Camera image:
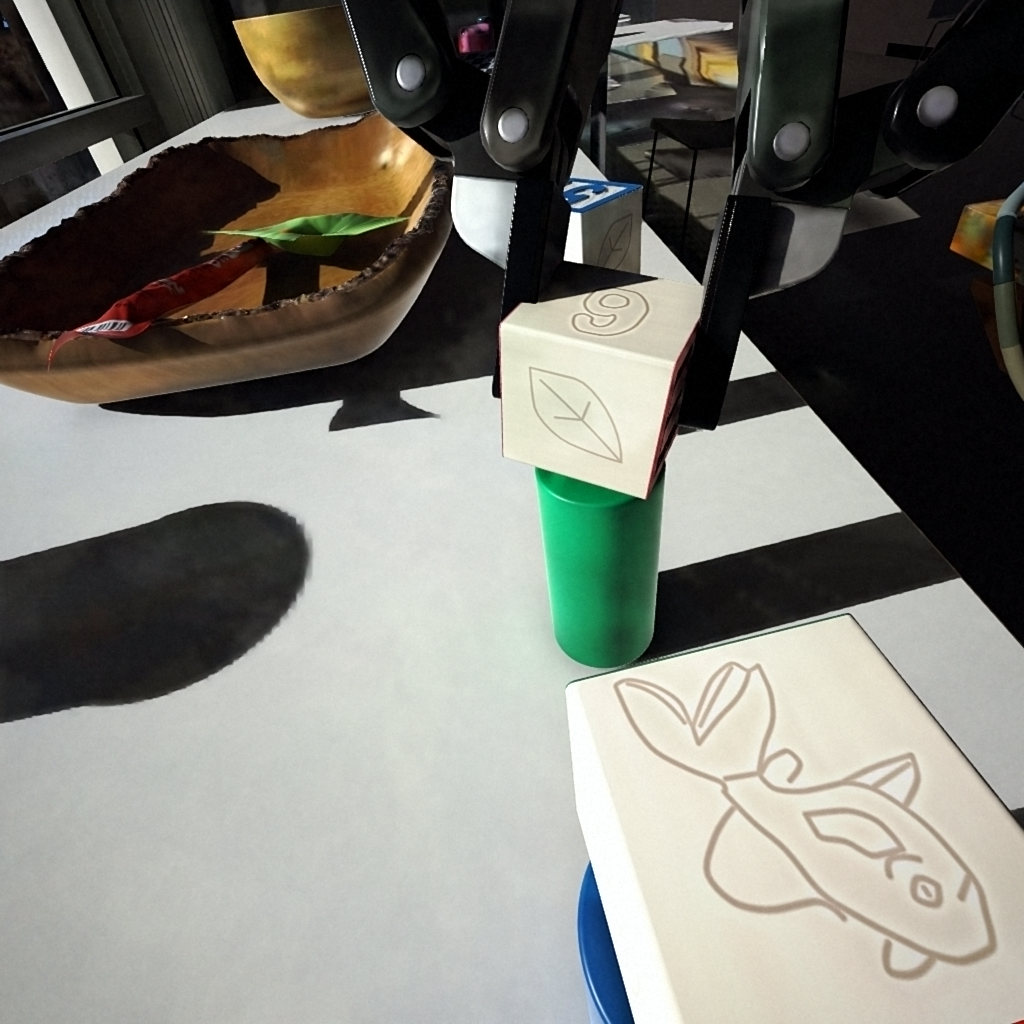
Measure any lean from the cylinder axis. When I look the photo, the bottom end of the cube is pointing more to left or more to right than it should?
left

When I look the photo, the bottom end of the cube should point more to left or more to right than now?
right

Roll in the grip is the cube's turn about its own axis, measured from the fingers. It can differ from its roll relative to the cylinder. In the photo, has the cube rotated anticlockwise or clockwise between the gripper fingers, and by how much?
It has rotated 10° clockwise between the fingers.

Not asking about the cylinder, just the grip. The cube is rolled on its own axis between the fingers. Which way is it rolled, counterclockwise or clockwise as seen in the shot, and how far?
Clockwise, 10°

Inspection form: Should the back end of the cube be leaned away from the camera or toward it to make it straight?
The back end should be leaned 4° away from the camera.
